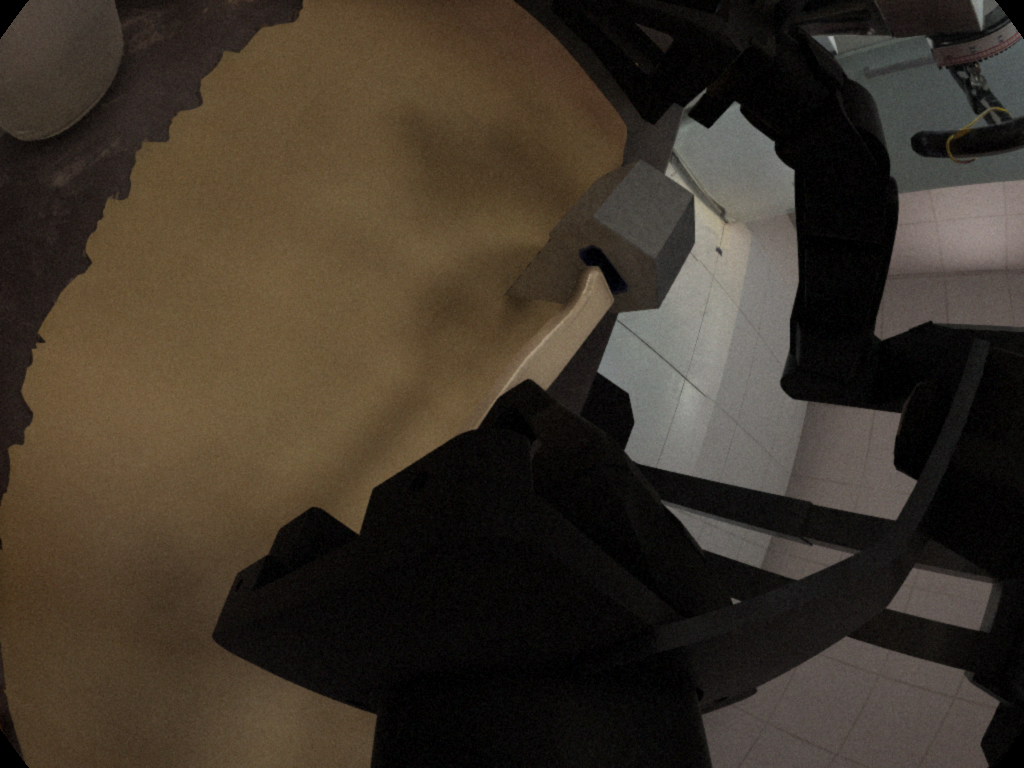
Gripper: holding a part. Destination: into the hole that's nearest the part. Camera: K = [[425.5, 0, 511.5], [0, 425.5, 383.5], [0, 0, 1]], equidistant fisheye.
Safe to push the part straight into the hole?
Not yet. Tilt the part's rear end 4° to the right and 2° toward the viewer, pivoting on its leading end. Turn it 17° anticlockwise, as seen from its rear end. Move the part 2.1 mm to the left. Then slide it straight in.

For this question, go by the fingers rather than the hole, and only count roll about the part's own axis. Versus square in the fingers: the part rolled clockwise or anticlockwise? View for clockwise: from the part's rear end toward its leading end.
Clockwise

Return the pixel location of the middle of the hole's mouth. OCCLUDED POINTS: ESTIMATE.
(603, 270)

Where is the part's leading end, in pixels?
(601, 282)

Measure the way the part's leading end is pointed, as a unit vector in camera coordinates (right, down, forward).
[0.62, -0.75, 0.26]

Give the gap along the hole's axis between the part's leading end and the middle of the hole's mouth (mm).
5.4

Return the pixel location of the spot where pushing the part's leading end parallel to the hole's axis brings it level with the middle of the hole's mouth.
(607, 273)
